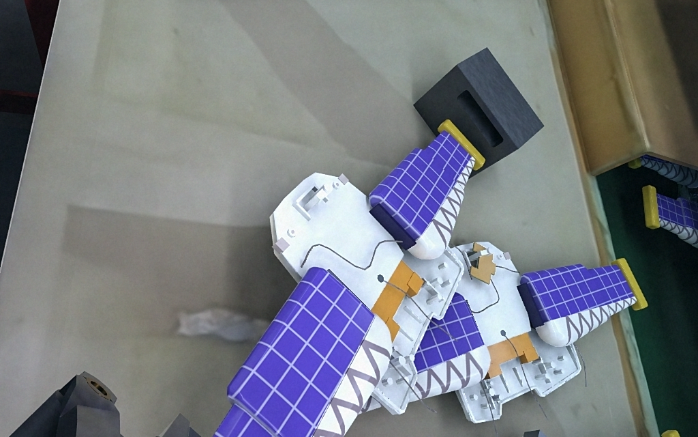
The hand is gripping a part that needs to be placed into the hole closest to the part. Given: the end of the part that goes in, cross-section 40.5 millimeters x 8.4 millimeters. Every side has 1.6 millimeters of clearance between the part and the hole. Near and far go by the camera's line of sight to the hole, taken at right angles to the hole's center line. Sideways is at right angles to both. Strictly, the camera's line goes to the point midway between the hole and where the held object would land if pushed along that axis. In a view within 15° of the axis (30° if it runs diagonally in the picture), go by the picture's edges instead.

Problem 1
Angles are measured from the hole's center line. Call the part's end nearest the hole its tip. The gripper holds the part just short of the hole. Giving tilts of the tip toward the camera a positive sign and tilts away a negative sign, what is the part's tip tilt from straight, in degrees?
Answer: -12°
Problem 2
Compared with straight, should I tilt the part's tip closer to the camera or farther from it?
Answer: Closer to the camera.
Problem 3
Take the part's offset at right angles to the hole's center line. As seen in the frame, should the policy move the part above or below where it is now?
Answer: Above
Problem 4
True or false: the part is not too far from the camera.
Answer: False
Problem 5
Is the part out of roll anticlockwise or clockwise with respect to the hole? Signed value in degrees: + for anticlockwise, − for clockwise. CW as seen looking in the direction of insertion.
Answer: 1
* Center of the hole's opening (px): [479, 119]
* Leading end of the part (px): [463, 142]
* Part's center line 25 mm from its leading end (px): [453, 157]
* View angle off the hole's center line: 36°
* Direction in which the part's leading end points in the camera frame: [0.43, -0.53, 0.73]
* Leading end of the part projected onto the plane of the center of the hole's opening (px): [468, 137]
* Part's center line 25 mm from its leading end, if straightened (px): [444, 156]
